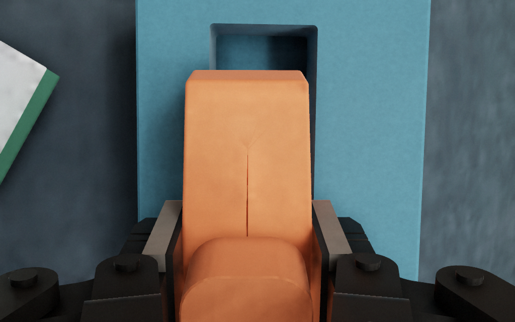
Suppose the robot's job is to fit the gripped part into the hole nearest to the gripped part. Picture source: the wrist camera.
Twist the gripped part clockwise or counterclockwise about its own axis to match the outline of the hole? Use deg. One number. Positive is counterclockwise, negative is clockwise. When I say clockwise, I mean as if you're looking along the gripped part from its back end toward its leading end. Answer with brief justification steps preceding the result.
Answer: Across its leading end, its midline runs from (195, 177) to (300, 177)
Matched to the hole, that would run from (195, 176) to (300, 177)
So it's rolled about 1° counterclockwise
Answer: -1
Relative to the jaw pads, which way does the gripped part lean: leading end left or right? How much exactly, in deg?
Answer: 0 degrees
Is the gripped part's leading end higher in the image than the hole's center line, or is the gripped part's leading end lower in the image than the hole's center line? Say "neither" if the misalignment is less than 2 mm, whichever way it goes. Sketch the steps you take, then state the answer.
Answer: Leading end at (247, 177), hole at (262, 131)
Gap along the axis ≈ 8.8 mm
Pushed straight in, it lands at (247, 173)
Its miss has a component of 41.3 px down in the image
Scale that way ≈ 3.19 px/mm
Offset = 41.3 / 3.19 = 12.9 mm
Answer: Lower
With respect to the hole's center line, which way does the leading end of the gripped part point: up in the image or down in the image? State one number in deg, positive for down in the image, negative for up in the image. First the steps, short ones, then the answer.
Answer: Leading end at (247, 177)
50 mm back along its center line: (246, 252)
If it were straight, that would be at (246, 210)
The difference has a component of 42.9 px down in the image
At about 4.63 px/mm, that's 42.9 / 4.63 = 9.3 mm
Its back end leans asin(9.3 / 50) = 11° that way, so its leading end points up in the image
Answer: -11
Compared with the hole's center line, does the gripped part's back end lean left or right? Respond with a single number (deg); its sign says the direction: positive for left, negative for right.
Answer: 0
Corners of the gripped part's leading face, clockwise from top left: (191, 69), (302, 69), (297, 273), (198, 273)
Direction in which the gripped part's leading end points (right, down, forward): [-0.01, -0.29, 0.96]
